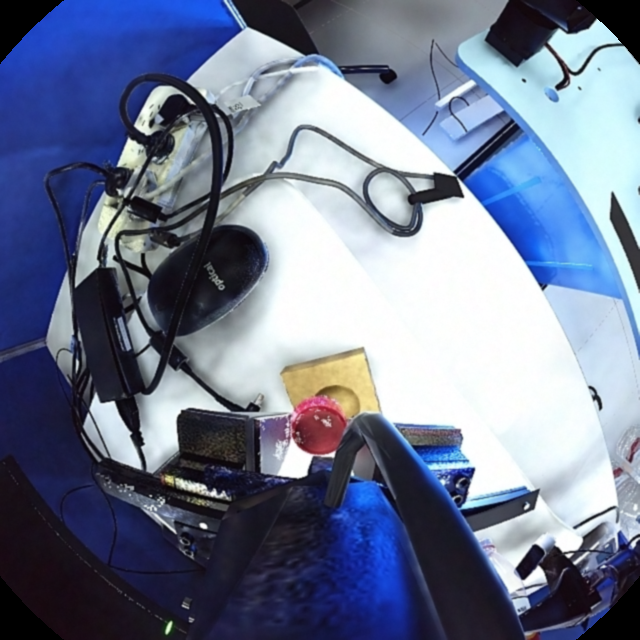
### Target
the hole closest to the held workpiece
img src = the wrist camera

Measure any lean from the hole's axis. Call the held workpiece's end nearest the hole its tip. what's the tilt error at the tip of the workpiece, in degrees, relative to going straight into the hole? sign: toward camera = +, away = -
-11.1°
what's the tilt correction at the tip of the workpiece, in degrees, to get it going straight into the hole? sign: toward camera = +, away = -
+11.1°
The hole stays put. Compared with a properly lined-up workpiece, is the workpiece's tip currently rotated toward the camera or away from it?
The tip is rotated 11.1° away from the camera.
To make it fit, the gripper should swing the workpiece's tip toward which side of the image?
Right
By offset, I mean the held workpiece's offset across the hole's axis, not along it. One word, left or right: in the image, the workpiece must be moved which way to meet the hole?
right
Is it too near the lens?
Yes
